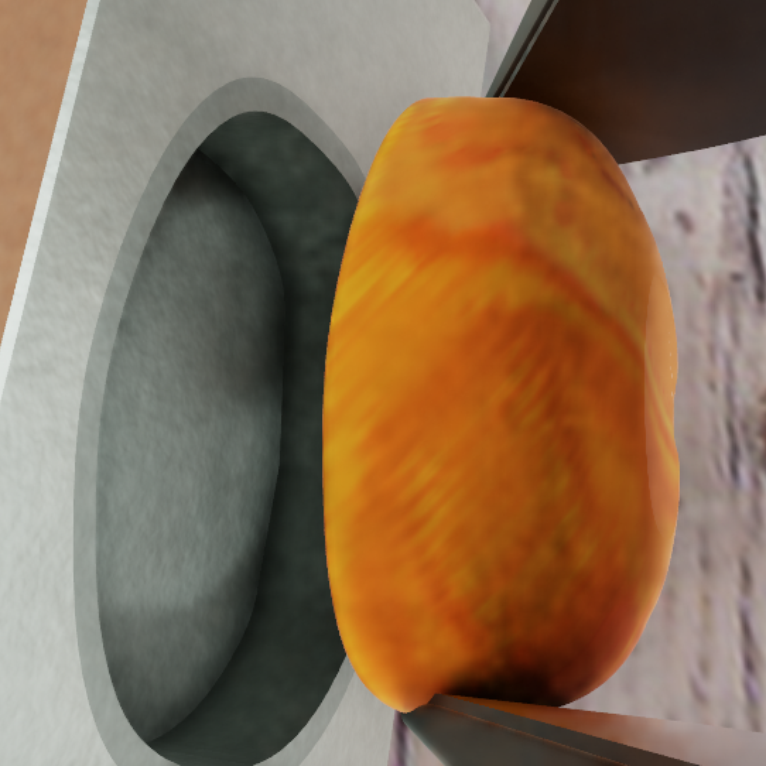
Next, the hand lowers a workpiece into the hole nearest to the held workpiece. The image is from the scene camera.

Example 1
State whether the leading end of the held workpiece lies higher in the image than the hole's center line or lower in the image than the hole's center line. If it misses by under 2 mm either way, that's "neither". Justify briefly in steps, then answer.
Leading end at (437, 402), hole at (268, 436)
Gap along the axis ≈ 15.7 mm
Pushed straight in, it lands at (311, 400)
Its miss has a component of 37.1 px toward the top of the picture
Scale that way ≈ 9.16 px/mm
Offset = 37.1 / 9.16 = 4.1 mm
=> Higher
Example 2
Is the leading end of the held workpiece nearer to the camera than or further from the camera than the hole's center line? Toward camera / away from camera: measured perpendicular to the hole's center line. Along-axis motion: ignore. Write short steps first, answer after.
Leading end at (437, 402), hole at (268, 436)
Gap along the axis ≈ 15.7 mm
Pushed straight in, it lands at (311, 400)
Its miss has a component of 42.3 px further from the camera
Scale that way ≈ 5.01 px/mm
Offset = 42.3 / 5.01 = 8.4 mm
=> Further
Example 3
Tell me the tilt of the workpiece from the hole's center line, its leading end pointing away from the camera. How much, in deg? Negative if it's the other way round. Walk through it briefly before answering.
Leading end at (437, 402)
20 mm back along its center line: (616, 399)
If it were straight, that would be at (617, 405)
The difference has a component of 0.6 px nearer to the camera
At about 2.98 px/mm, that's 0.6 / 2.98 = 0.2 mm
Its back end leans asin(0.2 / 20) = 1° that way, so its leading end points further from the camera
=> +1
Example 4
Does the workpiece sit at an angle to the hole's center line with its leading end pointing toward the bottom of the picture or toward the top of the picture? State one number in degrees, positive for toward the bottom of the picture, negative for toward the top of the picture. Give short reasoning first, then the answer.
Leading end at (437, 402)
20 mm back along its center line: (616, 399)
If it were straight, that would be at (617, 405)
The difference has a component of 5.3 px toward the top of the picture
At about 10.0 px/mm, that's 5.3 / 10.0 = 0.5 mm
Its back end leans asin(0.5 / 20) = 1° that way, so its leading end points toward the bottom of the picture
=> +1
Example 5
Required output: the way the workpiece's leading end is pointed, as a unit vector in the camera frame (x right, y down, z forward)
[-0.91, 0.03, 0.42]
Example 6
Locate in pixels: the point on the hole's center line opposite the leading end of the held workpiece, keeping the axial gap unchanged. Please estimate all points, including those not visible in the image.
(399, 440)
